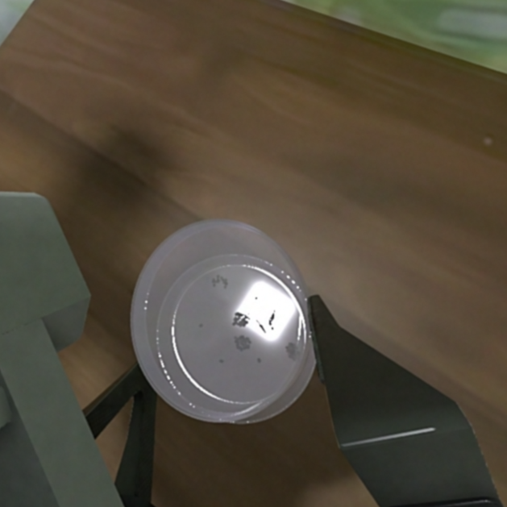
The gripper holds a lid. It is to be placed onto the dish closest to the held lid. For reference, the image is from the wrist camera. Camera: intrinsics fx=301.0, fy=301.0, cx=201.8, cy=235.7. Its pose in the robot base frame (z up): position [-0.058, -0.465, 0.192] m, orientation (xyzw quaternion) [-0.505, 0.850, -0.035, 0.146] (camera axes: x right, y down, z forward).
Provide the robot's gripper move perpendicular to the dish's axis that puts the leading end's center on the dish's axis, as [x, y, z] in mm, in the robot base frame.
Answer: [-13.2, 0.4, 0.0]
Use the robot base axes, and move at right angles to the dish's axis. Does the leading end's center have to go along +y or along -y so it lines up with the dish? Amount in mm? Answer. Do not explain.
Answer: 0.4 mm +y
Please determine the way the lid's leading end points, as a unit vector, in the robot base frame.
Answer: [-0.17, -0.22, -0.96]
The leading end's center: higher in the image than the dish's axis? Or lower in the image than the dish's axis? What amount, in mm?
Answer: 11.9 mm higher
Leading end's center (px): (217, 312)
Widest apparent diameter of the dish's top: 172 px
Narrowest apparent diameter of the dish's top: 161 px
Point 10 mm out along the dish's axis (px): (230, 335)
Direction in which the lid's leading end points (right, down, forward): [0.47, 0.23, 0.85]
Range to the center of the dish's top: 17.3 cm
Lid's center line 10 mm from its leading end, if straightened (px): (213, 313)
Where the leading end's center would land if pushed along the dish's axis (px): (222, 311)
